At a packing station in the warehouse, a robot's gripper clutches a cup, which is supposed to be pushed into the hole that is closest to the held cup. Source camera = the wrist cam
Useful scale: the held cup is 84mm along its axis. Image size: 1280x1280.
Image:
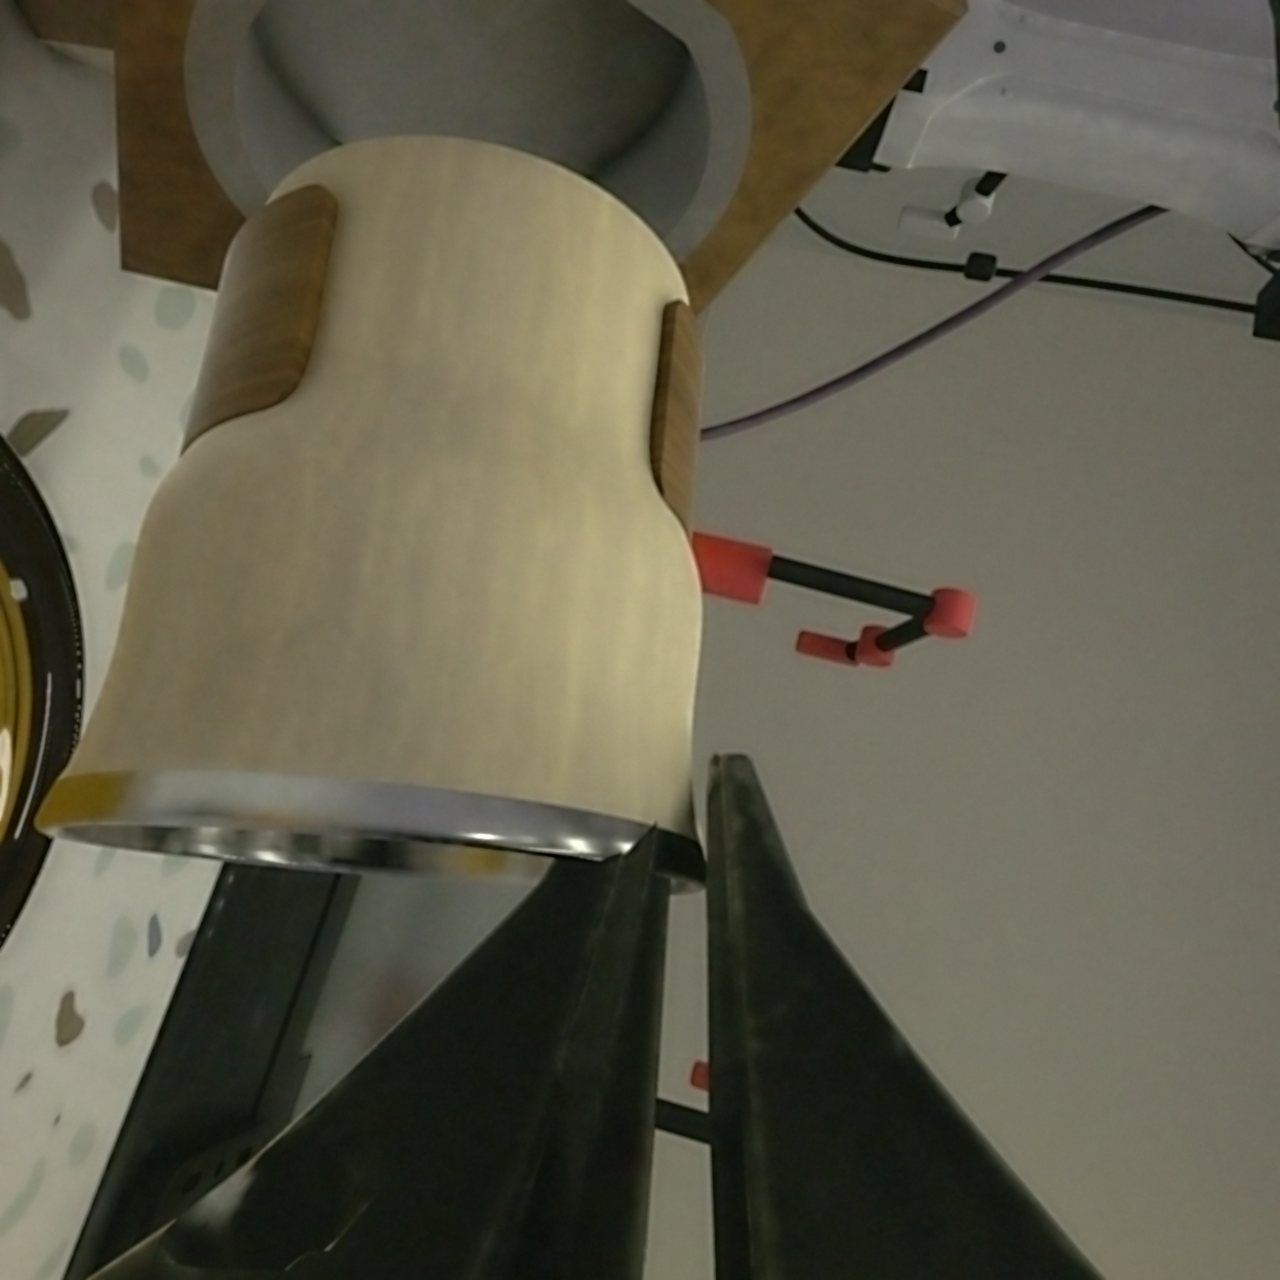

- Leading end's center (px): (480, 303)
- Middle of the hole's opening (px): (482, 156)
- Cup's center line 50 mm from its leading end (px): (434, 610)
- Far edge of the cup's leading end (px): (484, 413)
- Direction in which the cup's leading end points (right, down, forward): [0.07, -0.95, 0.31]
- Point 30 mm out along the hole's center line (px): (487, 322)

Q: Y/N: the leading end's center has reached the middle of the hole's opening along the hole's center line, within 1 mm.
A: No
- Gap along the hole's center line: 23.1 mm
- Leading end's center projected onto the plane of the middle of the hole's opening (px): (478, 180)
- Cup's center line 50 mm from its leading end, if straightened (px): (488, 613)

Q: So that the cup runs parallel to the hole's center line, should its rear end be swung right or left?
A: Right

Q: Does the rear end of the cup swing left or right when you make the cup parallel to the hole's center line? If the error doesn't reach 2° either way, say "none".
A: Right

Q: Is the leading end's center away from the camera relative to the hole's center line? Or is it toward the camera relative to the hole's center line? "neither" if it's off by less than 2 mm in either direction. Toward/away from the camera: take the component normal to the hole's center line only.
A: Away

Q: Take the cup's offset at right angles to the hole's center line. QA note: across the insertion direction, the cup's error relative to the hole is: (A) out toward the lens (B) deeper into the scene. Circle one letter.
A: B

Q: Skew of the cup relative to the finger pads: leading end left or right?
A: Right
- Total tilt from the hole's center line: 8.3°
